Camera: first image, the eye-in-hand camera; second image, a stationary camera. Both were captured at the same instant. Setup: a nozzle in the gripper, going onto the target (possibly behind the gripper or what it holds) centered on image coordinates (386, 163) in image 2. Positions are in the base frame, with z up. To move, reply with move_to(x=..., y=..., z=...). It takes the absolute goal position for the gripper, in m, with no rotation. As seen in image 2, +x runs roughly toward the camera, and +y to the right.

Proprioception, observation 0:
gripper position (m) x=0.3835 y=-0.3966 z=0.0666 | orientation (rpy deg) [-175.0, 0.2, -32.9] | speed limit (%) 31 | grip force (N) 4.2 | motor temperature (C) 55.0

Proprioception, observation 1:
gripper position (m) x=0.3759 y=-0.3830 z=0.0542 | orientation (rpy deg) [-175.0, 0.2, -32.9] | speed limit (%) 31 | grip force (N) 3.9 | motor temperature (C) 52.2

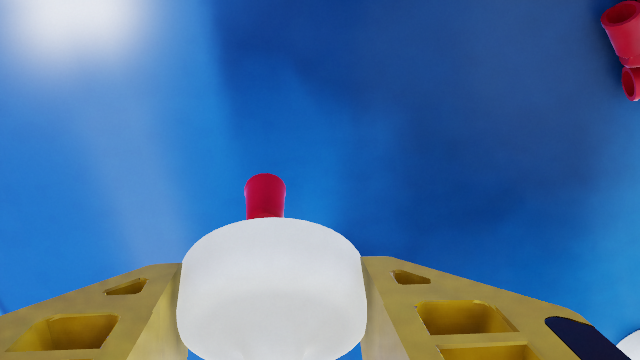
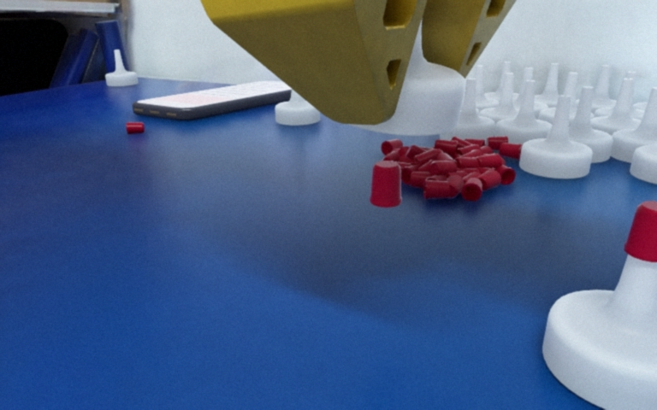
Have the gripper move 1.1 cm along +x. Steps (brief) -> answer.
Now at x=0.3759 y=-0.3830 z=0.0542
Move by x=0.0110 y=0.0000 z=0.0000
x: 0.3759 + 0.0110 = 0.3869
y: -0.3830 + 0.0000 = -0.3830
z: 0.0542 + 0.0000 = 0.0542
So: move_to(x=0.3869, y=-0.3830, z=0.0542)
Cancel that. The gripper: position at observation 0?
x=0.3835 y=-0.3966 z=0.0666
